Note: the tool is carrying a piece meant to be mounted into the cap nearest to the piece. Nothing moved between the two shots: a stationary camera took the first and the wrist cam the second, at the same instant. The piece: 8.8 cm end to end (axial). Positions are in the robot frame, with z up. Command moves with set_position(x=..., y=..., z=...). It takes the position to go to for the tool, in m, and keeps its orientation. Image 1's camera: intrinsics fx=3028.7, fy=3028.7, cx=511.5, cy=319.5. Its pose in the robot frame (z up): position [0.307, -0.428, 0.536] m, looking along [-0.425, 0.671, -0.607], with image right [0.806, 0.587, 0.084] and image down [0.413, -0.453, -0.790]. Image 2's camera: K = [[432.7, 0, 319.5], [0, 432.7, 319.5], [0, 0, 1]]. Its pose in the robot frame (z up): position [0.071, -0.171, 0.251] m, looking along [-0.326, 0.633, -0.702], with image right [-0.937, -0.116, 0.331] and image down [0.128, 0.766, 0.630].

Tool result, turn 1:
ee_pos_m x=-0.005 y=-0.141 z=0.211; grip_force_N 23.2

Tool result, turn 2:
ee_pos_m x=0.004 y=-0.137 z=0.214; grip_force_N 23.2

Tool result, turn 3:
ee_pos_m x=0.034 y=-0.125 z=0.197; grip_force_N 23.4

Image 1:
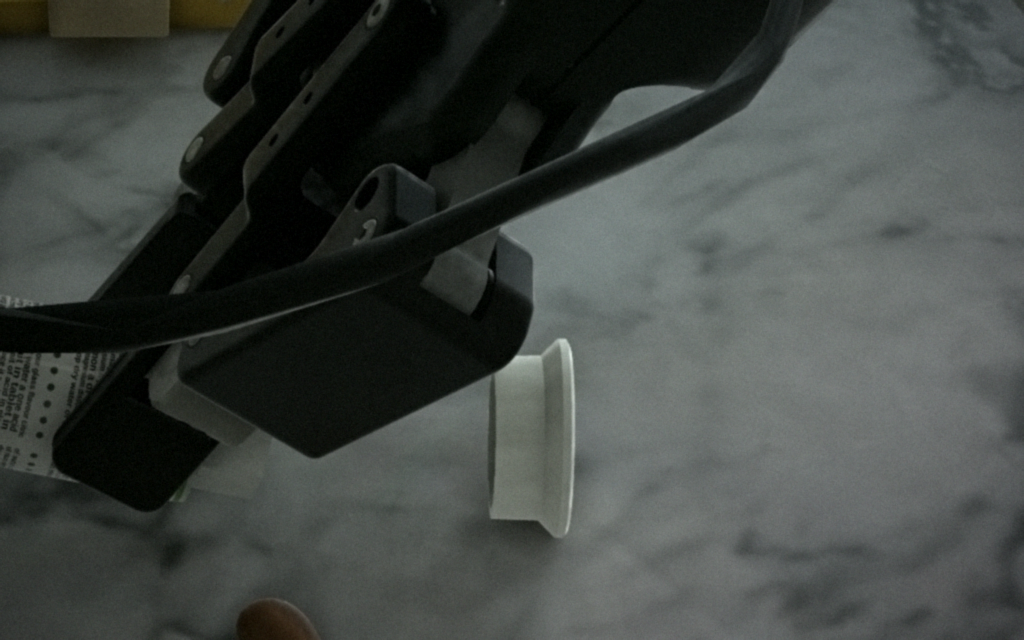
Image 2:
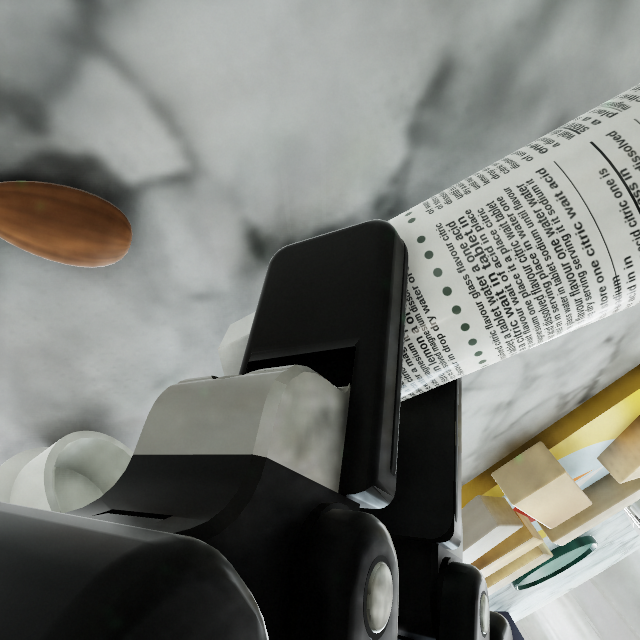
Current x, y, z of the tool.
x=0.034 y=-0.125 z=0.197
